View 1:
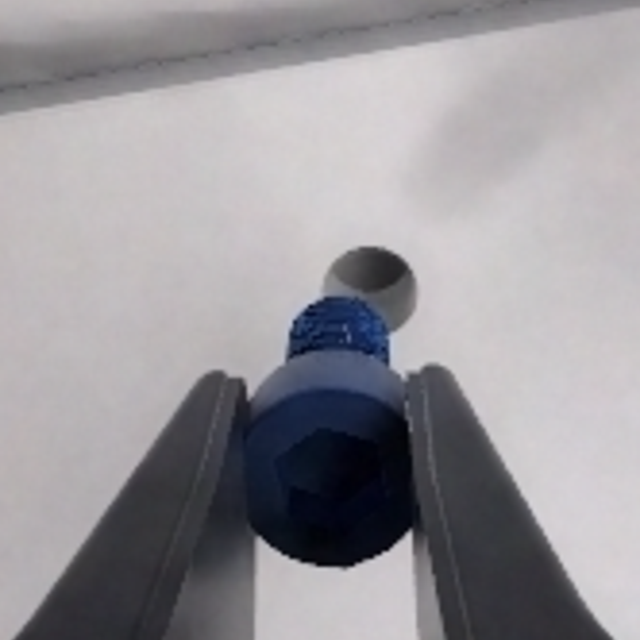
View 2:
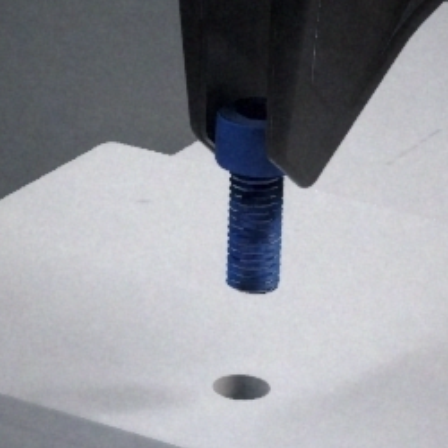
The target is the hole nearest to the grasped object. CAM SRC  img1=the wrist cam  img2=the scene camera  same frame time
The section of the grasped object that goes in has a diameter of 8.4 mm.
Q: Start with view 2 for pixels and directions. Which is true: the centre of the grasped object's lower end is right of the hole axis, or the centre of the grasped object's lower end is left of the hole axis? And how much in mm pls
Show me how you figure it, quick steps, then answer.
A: Leading end at (252, 283), hole at (241, 386)
Gap along the axis ≈ 19.3 mm
Pushed straight in, it lands at (246, 396)
Its miss has a component of 5.6 px right
Scale that way ≈ 6.36 px/mm
Offset = 5.6 / 6.36 = 0.9 mm
So: right, 0.9 mm

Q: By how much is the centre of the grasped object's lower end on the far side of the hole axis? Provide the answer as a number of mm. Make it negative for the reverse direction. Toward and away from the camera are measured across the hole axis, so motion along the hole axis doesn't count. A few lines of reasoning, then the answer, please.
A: View 2: leading end at (252, 283), hole at (241, 386)
View 1: leading end at (338, 341), hole at (370, 292)
Let g be the gap along the axis, d the offset away from view 2's camera, and s the offset to the right in view 2
s ≈ 0.9 mm
In view 2 it looks 15.8 mm out along the axis: 0.9 g + 0.44 d = 15.8
In view 1 it looks 3.9 mm out along the axis: 0.32 g + 0.77 d + 0.55 s = 3.9
Solving: g = 19.3 mm, d = -3.6 mm
So: -3.6

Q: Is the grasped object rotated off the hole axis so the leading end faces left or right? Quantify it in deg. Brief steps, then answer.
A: Leading end at (252, 283)
20 mm back along its center line: (259, 162)
If it were straight, that would be at (259, 161)
The difference has a component of 0.5 px left
At about 6.68 px/mm, that's 0.5 / 6.68 = 0.1 mm
Its tail end leans asin(0.1 / 20) = 0° that way
So: 0°
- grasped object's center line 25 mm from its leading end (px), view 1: (330, 462)
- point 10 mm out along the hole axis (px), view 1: (370, 328)
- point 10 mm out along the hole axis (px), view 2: (244, 329)
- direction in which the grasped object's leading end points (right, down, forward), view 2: [-0.04, 0.90, 0.44]
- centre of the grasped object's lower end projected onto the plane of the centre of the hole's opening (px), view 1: (340, 270)

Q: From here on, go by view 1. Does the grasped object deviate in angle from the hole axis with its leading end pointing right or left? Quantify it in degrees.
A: right, 1°
